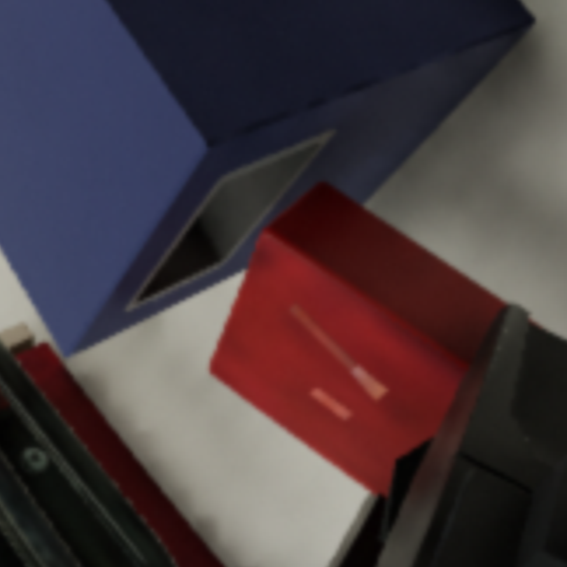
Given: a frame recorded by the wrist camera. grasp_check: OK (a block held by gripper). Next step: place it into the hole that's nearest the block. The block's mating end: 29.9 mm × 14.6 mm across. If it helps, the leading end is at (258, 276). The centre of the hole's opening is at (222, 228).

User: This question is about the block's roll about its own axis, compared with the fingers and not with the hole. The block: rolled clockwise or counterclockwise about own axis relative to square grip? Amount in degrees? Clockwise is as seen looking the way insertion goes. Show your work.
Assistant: Across its leading end, its midline runs from (227, 304) to (287, 250)
Square in the fingers, that would run from (228, 303) to (286, 252)
So it's rolled about 2° counterclockwise
=> counterclockwise, 2 deg

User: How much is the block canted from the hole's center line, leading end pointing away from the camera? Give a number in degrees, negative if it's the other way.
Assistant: 3

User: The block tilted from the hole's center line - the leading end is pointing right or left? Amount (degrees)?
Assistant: left, 19 deg

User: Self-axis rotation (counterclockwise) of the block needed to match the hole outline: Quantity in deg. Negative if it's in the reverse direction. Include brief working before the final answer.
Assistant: Across its leading end, its midline runs from (227, 304) to (287, 250)
Matched to the hole, that would run from (226, 306) to (288, 248)
So it's rolled about 4° clockwise
=> 4
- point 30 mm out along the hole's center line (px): (352, 416)
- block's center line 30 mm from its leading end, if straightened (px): (387, 462)
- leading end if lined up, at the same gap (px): (254, 275)
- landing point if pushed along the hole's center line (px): (227, 230)
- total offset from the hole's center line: 2.6 mm
